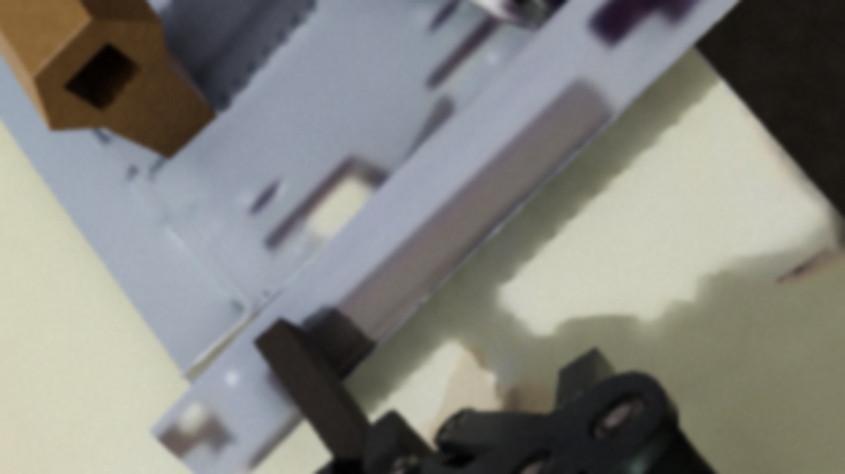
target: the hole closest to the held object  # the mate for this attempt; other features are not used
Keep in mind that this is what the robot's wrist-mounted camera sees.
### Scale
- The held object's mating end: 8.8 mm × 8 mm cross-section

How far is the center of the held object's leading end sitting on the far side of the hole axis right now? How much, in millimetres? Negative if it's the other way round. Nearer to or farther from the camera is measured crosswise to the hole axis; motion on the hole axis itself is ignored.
3.6
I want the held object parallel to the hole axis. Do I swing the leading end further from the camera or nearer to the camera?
Nearer
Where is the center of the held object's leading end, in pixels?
[276, 333]
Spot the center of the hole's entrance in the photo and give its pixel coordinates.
[105, 78]
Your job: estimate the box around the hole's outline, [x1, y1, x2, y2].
[62, 41, 146, 112]
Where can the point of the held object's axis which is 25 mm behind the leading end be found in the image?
[344, 431]
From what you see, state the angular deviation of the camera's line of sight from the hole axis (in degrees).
52 degrees
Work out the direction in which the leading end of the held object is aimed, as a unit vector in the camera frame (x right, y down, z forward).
[-0.54, -0.78, 0.32]
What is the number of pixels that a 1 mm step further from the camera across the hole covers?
3.3
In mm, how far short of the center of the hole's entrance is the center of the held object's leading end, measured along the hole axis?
65.7 mm
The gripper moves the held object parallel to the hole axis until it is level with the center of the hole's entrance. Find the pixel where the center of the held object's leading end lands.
[112, 88]
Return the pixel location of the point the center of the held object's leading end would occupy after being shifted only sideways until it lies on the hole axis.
[272, 328]
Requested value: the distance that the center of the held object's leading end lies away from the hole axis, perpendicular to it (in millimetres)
3.6 mm
